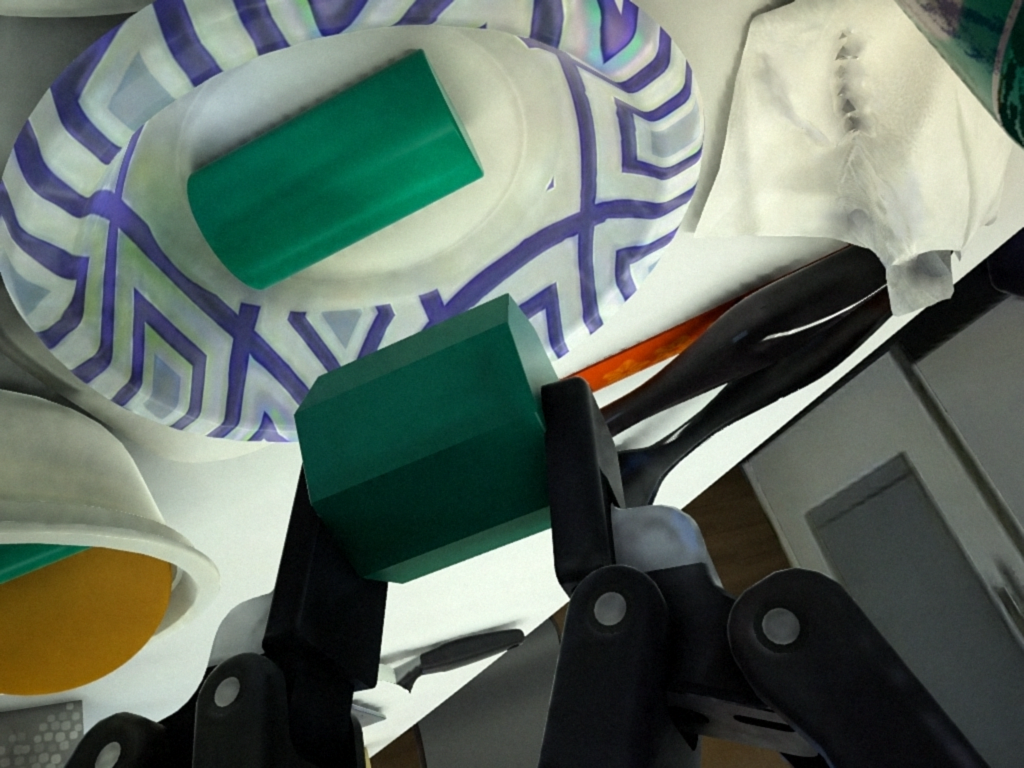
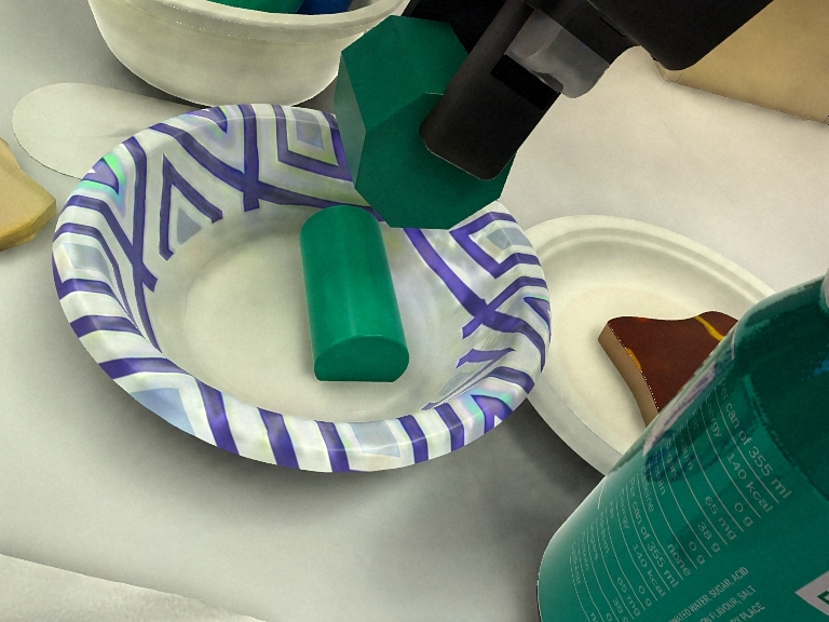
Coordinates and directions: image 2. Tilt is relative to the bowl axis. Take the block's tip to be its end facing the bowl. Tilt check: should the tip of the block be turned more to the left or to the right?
left

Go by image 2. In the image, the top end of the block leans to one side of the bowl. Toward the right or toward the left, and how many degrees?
Toward the left, 3°

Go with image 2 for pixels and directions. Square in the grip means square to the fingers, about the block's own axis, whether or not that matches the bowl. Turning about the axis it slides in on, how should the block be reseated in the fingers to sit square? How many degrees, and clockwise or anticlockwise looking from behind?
2 degrees anticlockwise

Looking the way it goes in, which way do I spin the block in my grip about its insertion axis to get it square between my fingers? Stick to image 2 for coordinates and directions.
Counterclockwise

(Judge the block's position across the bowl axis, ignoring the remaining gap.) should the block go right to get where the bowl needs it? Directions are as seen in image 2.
no
